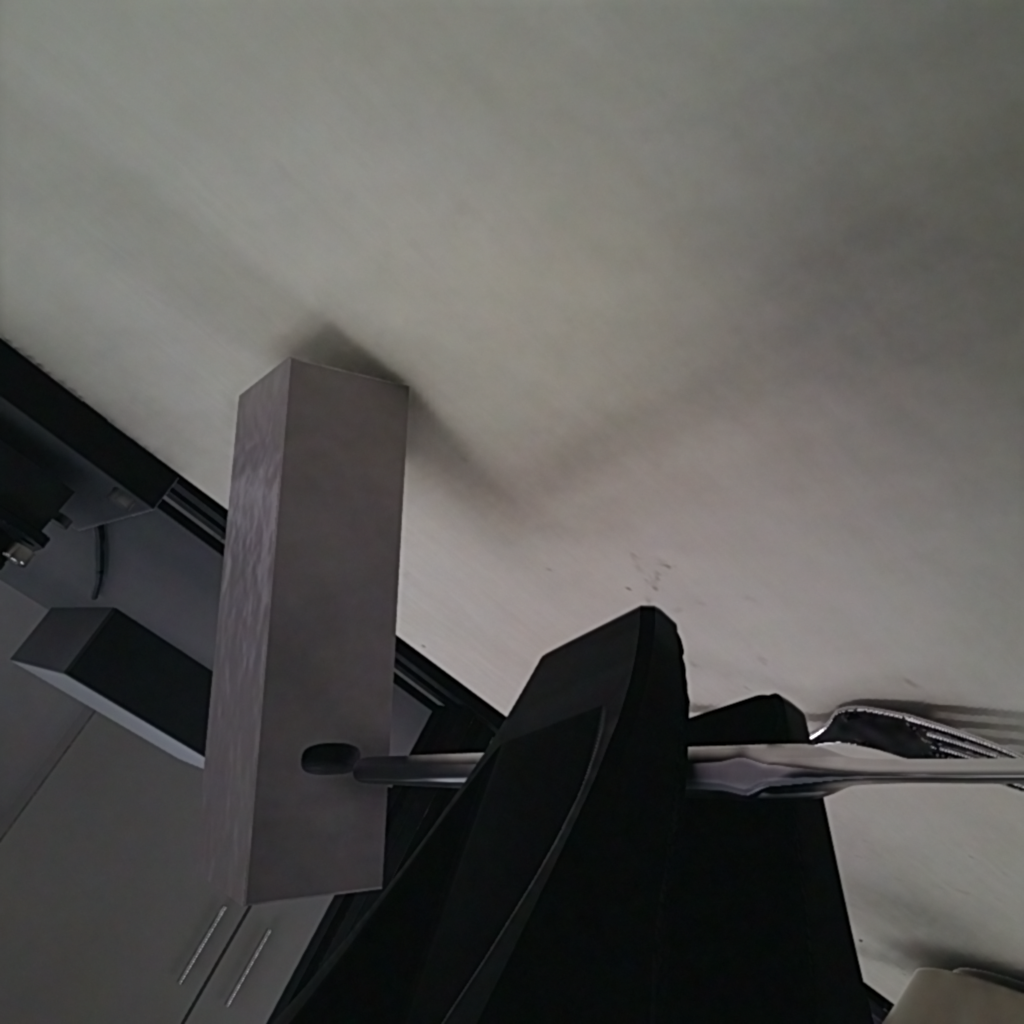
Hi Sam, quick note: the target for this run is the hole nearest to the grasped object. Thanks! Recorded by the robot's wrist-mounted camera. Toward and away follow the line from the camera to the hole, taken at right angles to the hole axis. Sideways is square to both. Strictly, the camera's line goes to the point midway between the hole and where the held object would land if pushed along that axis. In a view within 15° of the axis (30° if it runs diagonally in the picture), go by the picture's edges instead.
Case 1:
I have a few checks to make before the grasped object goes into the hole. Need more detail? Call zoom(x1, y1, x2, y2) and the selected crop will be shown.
zoom(250, 670, 500, 920)
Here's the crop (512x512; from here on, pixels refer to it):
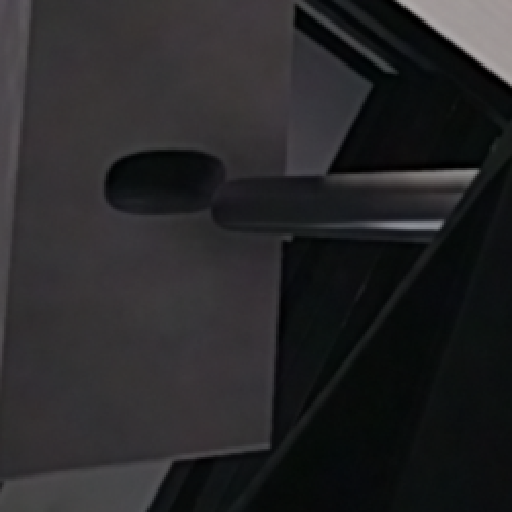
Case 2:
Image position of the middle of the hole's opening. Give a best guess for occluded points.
(166, 181)
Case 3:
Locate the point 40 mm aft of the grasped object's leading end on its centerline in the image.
(426, 203)
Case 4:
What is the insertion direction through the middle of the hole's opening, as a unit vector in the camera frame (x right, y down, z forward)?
[-0.58, 0.14, 0.80]
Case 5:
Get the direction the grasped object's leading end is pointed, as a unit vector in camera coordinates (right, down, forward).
[-0.47, 0.26, 0.84]
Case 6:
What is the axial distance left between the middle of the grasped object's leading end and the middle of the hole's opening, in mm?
4.0 mm
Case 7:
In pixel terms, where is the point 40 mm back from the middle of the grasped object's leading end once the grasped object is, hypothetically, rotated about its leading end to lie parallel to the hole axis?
(483, 259)
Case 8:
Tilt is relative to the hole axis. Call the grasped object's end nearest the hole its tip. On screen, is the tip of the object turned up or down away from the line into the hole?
down
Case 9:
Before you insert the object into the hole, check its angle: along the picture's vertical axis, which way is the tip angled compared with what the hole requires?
Down
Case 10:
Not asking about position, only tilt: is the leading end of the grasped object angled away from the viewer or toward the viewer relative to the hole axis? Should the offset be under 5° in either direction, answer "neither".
Away
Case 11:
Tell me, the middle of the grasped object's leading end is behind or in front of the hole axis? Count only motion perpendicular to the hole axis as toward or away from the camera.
Behind
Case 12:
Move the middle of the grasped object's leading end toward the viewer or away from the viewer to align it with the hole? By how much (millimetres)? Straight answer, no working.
Toward, 7.5 mm
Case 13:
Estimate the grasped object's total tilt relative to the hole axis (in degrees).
10°
